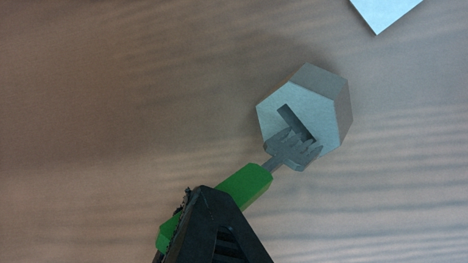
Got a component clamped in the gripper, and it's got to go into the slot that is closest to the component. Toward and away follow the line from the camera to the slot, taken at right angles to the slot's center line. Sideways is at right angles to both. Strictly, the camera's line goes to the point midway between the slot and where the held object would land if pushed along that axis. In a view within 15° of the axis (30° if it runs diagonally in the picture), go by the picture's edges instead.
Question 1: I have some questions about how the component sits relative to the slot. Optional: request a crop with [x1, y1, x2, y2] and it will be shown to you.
[190, 83, 370, 263]
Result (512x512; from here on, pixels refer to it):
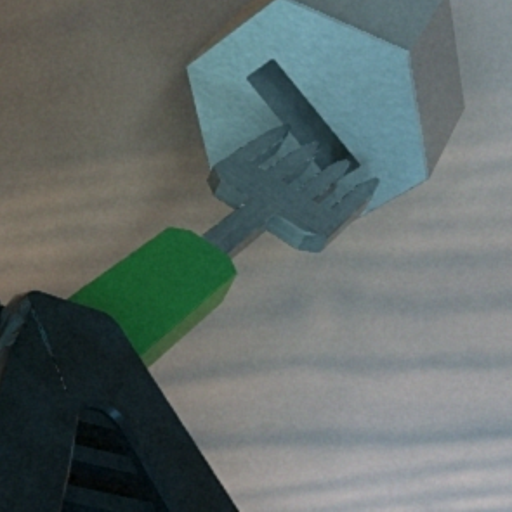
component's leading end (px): (329, 158)
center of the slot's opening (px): (303, 121)
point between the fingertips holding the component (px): (29, 329)
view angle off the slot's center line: 32°
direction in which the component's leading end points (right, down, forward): [0.49, -0.26, 0.83]
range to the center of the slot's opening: 21.9 cm
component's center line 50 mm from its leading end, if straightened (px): (228, 311)
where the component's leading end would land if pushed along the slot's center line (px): (333, 151)

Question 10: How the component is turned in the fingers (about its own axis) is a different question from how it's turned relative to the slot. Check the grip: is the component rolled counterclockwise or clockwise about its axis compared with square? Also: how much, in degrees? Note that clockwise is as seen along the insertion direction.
counterclockwise, 20°

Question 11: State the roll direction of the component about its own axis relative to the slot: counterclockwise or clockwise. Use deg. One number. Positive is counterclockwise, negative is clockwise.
27

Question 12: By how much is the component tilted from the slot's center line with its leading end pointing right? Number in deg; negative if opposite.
8

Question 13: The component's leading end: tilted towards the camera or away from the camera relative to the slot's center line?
away

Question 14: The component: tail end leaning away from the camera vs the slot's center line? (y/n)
no

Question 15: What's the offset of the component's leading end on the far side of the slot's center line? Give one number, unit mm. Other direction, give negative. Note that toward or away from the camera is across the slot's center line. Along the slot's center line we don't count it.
1.6

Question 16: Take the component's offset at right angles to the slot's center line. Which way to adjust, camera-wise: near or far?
Near.
